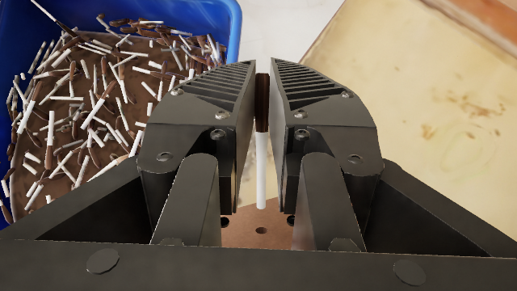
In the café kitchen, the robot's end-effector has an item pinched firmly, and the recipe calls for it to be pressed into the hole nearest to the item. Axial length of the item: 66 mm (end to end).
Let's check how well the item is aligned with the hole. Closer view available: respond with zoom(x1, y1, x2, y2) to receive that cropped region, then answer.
zoom(210, 140, 320, 250)
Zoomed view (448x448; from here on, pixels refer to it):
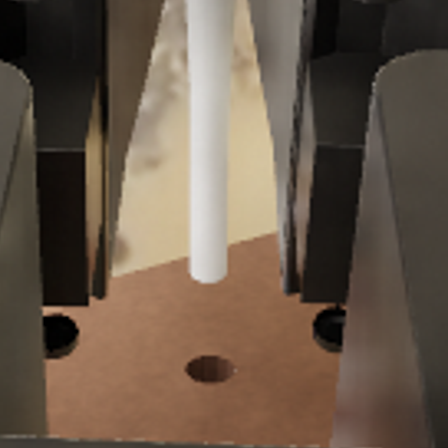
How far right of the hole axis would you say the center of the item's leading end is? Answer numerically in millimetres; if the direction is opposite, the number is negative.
-0.4
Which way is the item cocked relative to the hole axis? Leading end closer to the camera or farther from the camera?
farther
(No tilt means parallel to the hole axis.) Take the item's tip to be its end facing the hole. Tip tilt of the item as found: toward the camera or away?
As found, the tip is tilted 2° away from the camera.
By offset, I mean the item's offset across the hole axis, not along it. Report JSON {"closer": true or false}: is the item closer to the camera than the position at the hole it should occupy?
{"closer": false}
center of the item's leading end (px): x=208, y=272
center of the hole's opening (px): x=210, y=369
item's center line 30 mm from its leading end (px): x=210, y=48
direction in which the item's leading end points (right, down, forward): [0.00, 0.93, 0.37]
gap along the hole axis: 12.3 mm
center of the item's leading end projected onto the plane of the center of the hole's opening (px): x=207, y=358
